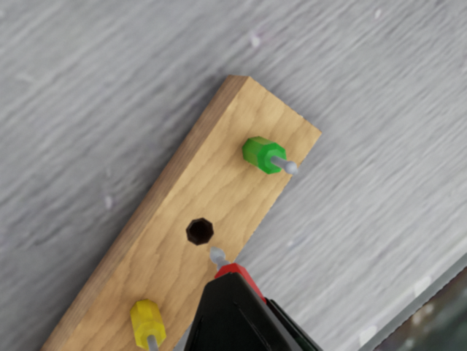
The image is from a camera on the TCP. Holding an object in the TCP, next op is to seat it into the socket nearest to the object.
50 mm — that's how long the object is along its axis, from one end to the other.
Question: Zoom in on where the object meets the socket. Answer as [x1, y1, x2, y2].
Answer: [150, 180, 250, 280]
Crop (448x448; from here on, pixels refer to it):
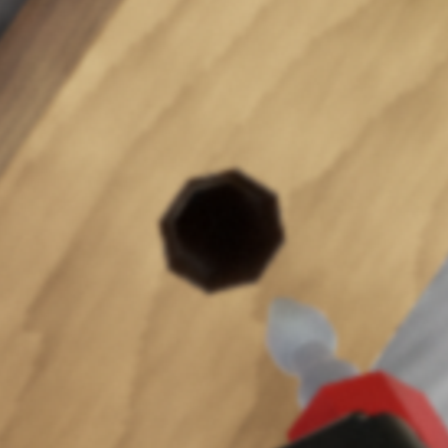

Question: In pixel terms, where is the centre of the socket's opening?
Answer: (222, 231)

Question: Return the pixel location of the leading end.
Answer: (280, 305)

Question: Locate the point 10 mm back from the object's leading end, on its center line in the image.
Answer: (324, 379)

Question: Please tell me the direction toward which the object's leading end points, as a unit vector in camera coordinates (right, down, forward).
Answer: [-0.31, -0.36, 0.88]

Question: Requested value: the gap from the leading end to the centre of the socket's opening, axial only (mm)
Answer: 13.0

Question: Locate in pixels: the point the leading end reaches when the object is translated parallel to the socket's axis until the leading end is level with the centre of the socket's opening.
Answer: (239, 249)

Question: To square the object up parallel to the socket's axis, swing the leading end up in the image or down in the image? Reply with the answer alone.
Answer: down

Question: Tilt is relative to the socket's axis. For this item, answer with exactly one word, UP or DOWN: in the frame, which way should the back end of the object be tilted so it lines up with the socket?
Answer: UP

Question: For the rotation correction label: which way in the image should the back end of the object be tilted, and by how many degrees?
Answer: Left, 3°

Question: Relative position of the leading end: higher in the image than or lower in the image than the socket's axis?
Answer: lower

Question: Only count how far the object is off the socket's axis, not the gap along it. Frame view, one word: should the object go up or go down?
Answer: up
